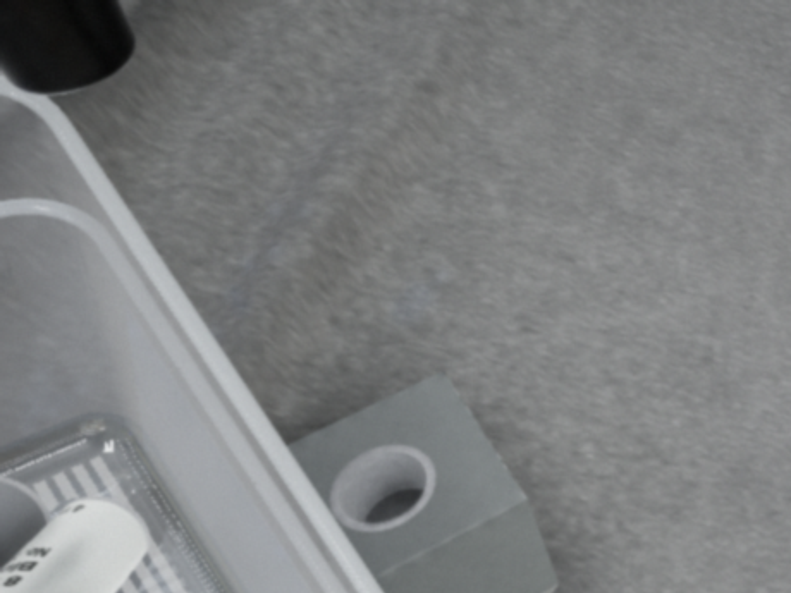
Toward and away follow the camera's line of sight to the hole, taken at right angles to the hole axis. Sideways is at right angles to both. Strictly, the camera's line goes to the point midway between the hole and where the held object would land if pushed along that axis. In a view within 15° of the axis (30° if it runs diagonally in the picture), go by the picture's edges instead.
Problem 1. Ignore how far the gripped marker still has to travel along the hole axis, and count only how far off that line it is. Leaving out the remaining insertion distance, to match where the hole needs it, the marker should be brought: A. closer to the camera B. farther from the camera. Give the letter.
B
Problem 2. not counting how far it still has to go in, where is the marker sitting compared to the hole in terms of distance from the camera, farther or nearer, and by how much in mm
nearer, 2 mm
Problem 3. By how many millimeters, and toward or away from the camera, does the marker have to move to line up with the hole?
2 mm away from the camera.
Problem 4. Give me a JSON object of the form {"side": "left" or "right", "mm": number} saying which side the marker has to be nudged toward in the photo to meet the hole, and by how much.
{"side": "right", "mm": 5}
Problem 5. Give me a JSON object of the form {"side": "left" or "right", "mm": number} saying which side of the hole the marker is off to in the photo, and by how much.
{"side": "left", "mm": 5}
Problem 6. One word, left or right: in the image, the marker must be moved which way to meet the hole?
right
